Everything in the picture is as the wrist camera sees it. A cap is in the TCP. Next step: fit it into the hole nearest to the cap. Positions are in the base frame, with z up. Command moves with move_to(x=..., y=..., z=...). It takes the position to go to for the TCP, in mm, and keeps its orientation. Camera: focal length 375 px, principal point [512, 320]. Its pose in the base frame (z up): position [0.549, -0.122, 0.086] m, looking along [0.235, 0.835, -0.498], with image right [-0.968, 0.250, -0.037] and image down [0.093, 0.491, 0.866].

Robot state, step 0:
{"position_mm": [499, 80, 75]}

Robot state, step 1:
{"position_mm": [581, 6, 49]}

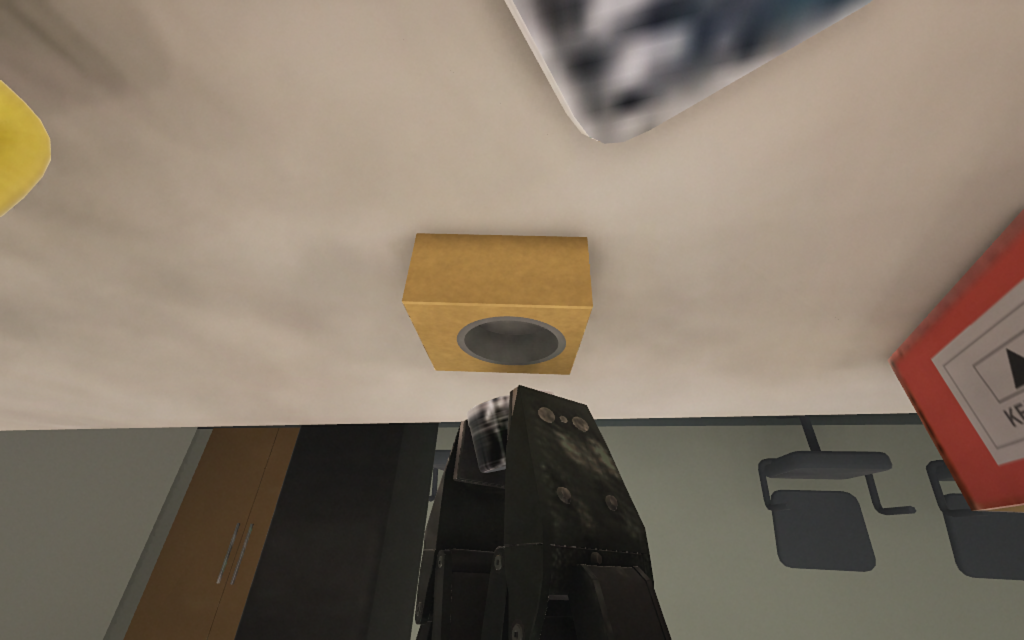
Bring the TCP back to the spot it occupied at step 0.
move_to(x=499, y=80, z=75)

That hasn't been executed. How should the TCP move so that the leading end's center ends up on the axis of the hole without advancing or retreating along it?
move_to(x=579, y=-6, z=49)
